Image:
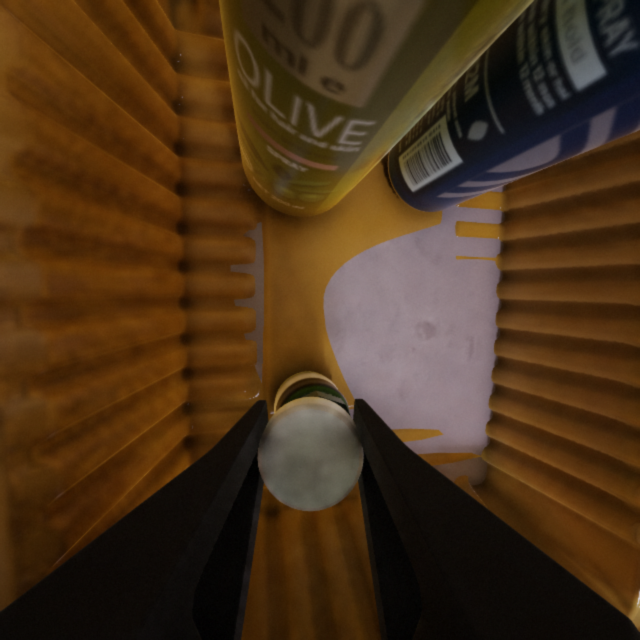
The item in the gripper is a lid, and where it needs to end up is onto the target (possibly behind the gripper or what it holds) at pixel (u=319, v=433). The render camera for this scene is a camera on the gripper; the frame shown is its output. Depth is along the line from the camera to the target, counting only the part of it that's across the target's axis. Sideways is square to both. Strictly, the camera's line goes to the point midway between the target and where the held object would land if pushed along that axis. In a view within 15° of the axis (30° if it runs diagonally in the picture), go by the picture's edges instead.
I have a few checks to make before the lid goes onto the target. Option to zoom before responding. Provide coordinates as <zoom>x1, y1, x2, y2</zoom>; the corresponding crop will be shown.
<zoom>250, 380, 410, 540</zoom>
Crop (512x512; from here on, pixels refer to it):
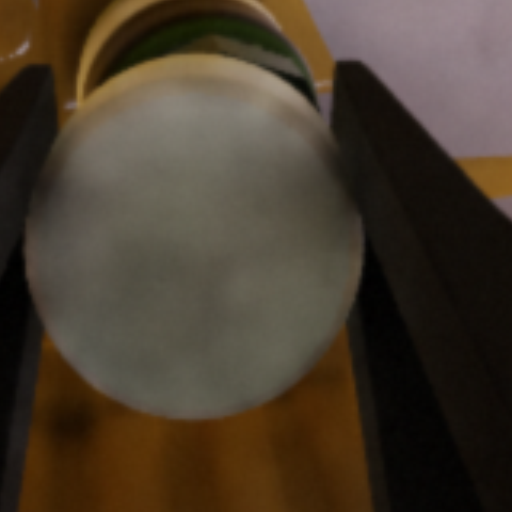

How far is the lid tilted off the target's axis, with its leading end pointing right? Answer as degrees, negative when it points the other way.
8

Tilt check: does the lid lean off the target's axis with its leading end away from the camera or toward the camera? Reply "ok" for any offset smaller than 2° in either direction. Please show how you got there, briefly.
Leading end at [195, 212]
10 mm back along its center line: [194, 256]
If it were straight, that would be at [214, 266]
The difference has a component of 17.1 px toward the camera
At about 9.88 px/mm, that's 17.1 / 9.88 = 1.7 mm
Its rear end leans asin(1.7 / 10) = 10° that way, so its leading end points away from the camera
=> Away

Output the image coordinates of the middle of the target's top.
[223, 170]

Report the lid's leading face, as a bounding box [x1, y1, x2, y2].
[37, 52, 352, 372]

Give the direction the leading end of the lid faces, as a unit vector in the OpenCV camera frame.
[-0.02, 0.02, 1.00]

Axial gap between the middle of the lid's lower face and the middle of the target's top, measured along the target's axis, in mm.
7.9 mm

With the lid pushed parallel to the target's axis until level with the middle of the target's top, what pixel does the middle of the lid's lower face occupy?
[182, 176]

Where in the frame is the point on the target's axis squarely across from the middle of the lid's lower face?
[239, 205]
